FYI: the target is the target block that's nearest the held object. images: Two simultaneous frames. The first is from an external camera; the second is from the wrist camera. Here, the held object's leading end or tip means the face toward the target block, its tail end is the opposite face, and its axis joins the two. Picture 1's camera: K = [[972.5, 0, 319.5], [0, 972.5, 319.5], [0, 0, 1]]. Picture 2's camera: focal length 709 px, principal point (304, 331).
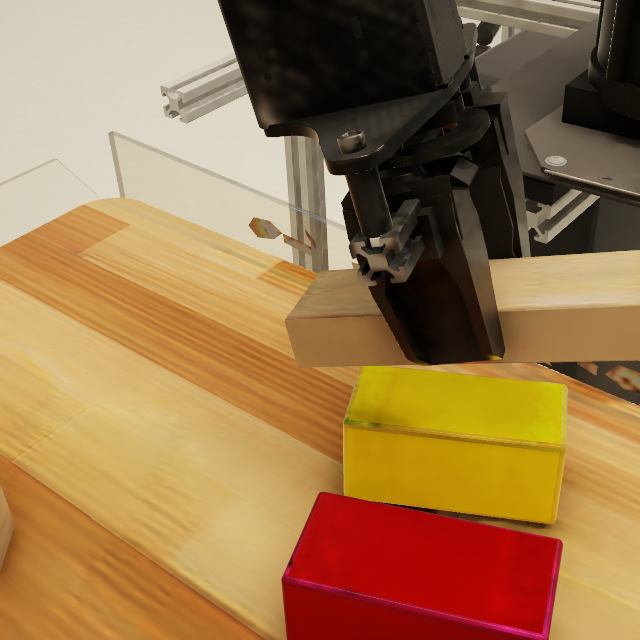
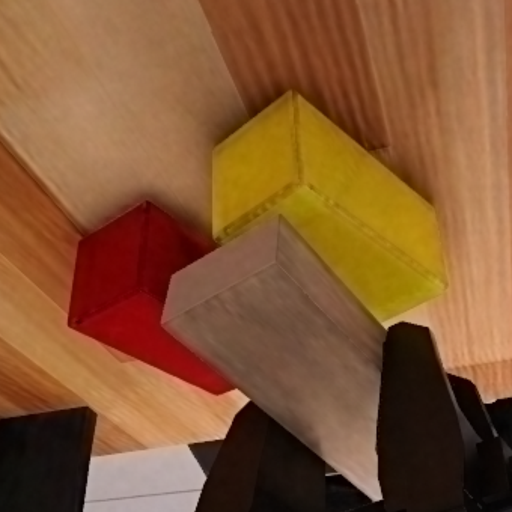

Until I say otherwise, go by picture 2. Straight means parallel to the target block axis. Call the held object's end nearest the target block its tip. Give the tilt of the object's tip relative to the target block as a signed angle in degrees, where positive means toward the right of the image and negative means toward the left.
+3°
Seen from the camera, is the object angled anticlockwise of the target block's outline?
No
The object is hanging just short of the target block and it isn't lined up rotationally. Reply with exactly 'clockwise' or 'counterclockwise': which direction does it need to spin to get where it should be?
counterclockwise
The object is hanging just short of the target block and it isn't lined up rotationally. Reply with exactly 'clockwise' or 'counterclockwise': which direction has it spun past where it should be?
clockwise
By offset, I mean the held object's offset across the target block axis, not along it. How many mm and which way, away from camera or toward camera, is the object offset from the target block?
4.0 mm away from the camera.
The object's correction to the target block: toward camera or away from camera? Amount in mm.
Toward camera, 4.0 mm.
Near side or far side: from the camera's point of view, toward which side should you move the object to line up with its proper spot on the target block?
Near side
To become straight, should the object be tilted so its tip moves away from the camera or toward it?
It should be tilted so its tip moves toward the camera.
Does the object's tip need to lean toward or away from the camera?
It needs to lean toward the camera.
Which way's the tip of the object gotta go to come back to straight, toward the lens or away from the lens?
Toward
